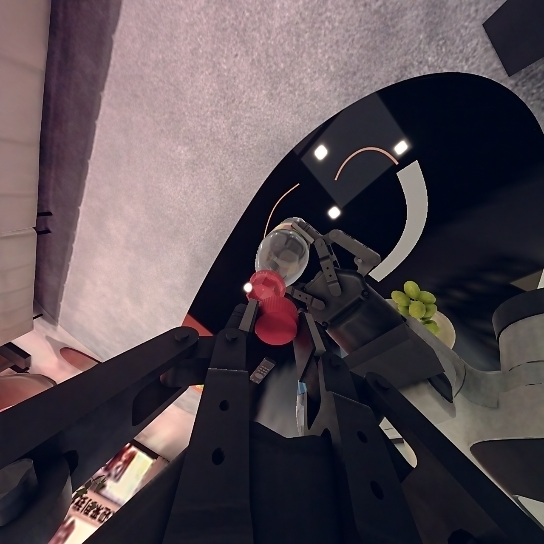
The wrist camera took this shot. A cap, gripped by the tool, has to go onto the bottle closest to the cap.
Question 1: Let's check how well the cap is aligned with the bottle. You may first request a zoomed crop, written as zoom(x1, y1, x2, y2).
zoom(190, 250, 310, 370)
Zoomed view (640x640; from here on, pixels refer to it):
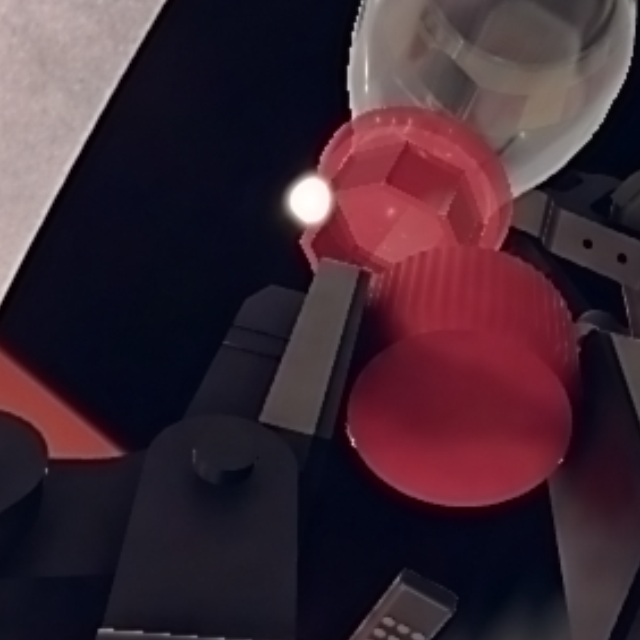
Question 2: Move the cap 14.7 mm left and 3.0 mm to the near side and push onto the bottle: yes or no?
No. Tilt the cap's tail end 8° left and 6° to the far side, pivoting on its leading end. Then make that move, and guide it straight on.
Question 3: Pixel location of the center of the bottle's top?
[383, 257]
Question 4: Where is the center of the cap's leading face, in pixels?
[463, 340]
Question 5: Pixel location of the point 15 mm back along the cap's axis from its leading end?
[459, 416]
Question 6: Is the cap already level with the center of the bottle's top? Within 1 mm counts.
No
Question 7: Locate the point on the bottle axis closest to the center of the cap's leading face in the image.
[370, 284]
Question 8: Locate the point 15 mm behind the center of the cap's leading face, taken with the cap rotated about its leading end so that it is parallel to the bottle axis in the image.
[439, 420]
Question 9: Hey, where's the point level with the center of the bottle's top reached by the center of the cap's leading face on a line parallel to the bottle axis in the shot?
[472, 310]
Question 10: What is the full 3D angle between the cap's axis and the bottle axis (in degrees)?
10°
